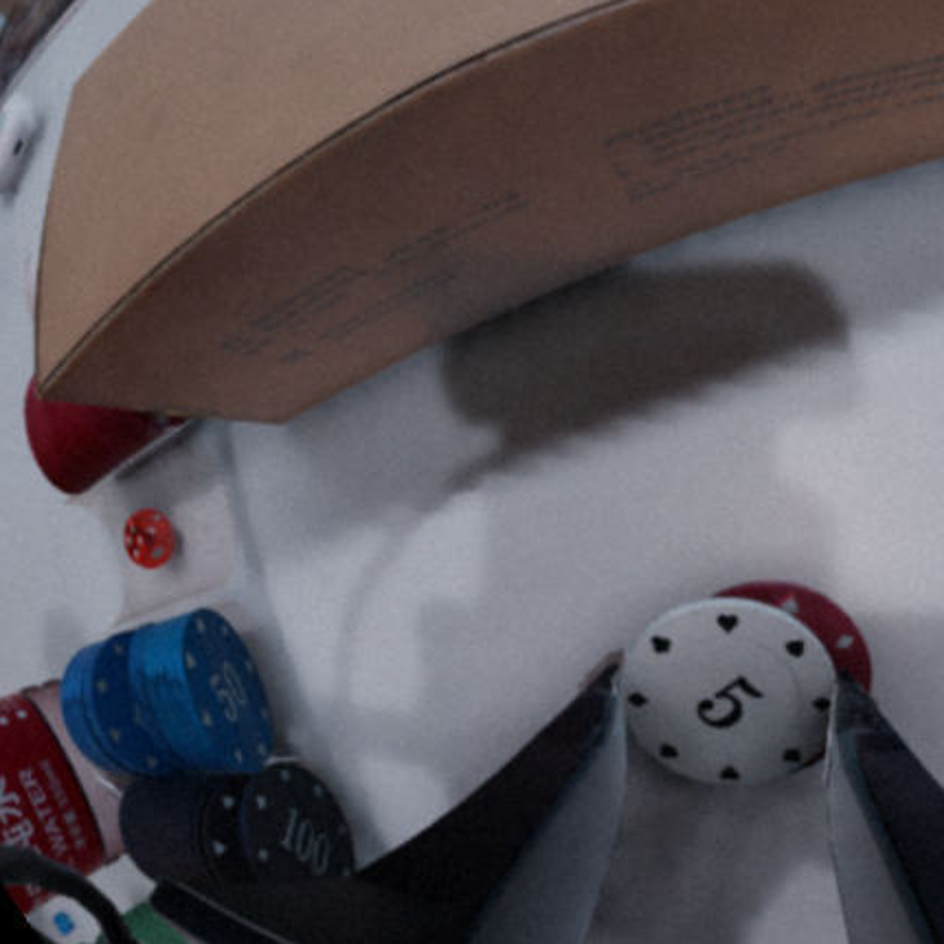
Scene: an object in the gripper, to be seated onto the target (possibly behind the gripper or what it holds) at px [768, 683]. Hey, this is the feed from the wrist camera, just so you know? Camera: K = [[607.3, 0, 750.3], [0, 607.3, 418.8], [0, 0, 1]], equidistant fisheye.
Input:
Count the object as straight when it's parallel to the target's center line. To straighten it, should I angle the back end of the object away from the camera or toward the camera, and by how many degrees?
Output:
Toward the camera, 6.9 degrees
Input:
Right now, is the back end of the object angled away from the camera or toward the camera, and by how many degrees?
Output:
Away from the camera, 6.9 degrees
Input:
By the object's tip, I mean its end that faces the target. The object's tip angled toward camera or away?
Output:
toward
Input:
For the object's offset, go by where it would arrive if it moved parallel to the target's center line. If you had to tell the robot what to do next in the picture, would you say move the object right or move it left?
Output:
I'd say move it right.
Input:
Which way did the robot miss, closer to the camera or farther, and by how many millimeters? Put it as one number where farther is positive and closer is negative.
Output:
+1.1 mm
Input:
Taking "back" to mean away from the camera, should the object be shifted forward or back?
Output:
forward
